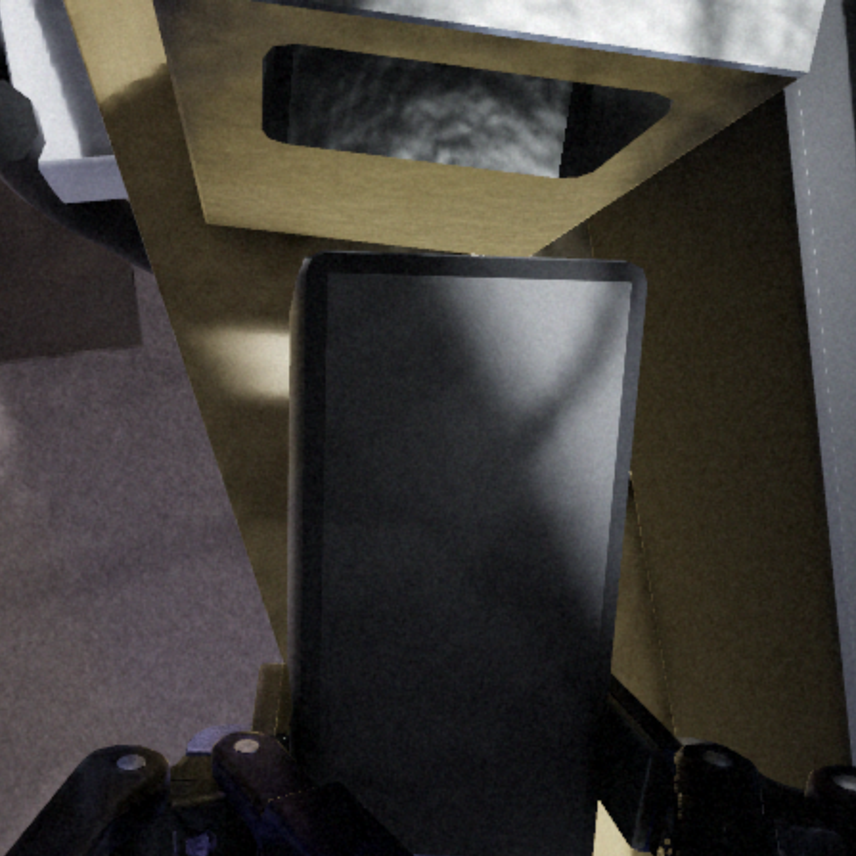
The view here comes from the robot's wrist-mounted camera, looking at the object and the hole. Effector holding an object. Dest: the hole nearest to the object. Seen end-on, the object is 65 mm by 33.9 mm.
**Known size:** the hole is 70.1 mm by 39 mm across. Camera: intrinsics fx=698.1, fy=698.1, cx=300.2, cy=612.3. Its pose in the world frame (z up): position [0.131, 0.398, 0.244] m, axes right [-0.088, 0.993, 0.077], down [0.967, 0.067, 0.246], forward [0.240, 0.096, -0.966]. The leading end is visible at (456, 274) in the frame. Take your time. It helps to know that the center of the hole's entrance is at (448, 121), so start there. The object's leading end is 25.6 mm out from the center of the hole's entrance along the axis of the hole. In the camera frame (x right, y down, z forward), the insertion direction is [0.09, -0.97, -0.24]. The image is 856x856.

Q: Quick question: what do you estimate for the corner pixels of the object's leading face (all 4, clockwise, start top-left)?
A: (306, 242), (650, 254), (573, 299), (295, 291)

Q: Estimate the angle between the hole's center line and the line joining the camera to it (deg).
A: 68

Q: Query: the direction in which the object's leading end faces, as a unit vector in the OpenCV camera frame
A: [0.01, -0.98, -0.18]

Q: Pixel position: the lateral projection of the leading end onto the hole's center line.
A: (430, 269)

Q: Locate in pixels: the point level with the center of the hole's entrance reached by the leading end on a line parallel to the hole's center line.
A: (475, 128)

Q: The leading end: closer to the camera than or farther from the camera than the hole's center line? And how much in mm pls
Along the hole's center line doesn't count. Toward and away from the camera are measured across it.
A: 2.6 mm farther

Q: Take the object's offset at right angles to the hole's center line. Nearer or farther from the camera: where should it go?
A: nearer

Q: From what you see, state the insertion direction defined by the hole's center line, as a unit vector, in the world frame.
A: [-1.00, 0.00, 0.00]

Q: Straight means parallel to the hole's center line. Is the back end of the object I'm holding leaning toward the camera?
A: Yes.

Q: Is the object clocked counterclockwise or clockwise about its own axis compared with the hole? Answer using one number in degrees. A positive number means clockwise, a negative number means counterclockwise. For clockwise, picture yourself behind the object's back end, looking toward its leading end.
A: 0

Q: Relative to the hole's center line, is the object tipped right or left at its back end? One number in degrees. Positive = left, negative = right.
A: -5

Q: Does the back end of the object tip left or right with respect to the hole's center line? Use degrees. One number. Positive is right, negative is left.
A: 5

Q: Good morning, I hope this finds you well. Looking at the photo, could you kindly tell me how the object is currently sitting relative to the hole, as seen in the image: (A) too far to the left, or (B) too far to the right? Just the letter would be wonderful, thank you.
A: B

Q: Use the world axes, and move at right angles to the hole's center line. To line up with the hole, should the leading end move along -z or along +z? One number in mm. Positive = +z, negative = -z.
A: 1.3

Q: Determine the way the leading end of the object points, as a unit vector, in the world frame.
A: [-1.00, -0.07, -0.07]

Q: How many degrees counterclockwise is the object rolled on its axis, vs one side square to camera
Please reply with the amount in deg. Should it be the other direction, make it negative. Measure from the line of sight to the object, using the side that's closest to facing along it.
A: -15

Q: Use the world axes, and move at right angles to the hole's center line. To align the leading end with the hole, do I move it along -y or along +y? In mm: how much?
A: 5.6 mm -y

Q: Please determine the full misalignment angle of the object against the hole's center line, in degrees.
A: 6
